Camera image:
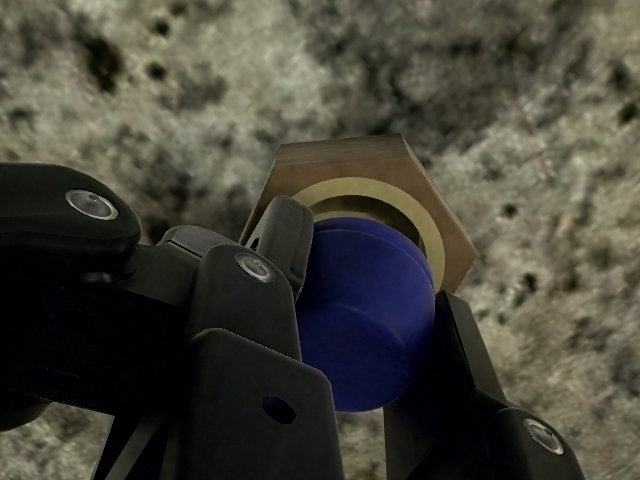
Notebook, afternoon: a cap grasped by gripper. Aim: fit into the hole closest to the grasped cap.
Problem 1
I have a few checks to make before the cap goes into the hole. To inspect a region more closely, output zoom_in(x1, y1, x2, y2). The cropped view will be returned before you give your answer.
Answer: zoom_in(230, 70, 600, 440)
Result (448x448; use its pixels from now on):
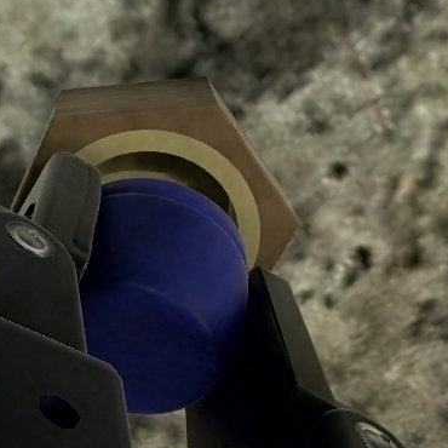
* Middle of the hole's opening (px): (146, 238)
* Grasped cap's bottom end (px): (152, 250)
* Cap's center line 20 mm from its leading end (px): (127, 341)
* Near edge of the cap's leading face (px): (143, 172)
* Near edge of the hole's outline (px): (140, 151)
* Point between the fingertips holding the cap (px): (141, 268)
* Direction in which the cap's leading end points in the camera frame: [0.22, -0.59, 0.78]
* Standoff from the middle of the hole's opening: 13 mm
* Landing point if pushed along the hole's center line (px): (150, 218)
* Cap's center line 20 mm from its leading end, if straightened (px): (157, 316)
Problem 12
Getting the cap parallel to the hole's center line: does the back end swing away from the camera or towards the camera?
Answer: Towards
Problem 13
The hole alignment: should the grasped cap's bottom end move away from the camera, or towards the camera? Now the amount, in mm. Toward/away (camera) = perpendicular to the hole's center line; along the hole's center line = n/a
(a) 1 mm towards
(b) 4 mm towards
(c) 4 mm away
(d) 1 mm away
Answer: c
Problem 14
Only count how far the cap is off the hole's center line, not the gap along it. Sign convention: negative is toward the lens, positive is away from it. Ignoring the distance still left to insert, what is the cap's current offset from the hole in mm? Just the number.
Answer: -4
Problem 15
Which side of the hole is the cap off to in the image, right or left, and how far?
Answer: Right, 1 mm
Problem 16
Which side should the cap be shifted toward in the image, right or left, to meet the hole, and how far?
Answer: Left, 1 mm
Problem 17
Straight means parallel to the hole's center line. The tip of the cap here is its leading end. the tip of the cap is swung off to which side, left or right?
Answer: right
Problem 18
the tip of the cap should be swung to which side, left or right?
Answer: left
